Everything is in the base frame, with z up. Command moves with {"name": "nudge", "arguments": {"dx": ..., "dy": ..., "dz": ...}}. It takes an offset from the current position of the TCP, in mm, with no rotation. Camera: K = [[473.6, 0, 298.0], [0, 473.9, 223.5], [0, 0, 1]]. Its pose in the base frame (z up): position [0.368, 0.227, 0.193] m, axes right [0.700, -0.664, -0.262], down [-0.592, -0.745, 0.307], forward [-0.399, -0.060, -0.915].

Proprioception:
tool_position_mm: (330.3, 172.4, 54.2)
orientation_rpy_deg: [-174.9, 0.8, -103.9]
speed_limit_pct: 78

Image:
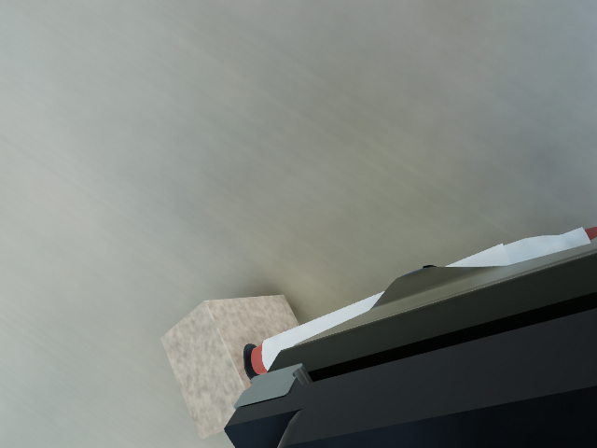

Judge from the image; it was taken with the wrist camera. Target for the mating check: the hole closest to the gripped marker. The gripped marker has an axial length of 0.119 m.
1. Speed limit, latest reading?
78%

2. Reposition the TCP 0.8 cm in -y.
{"name": "nudge", "arguments": {"dx": 0.0, "dy": -8.0, "dz": 0.0}}
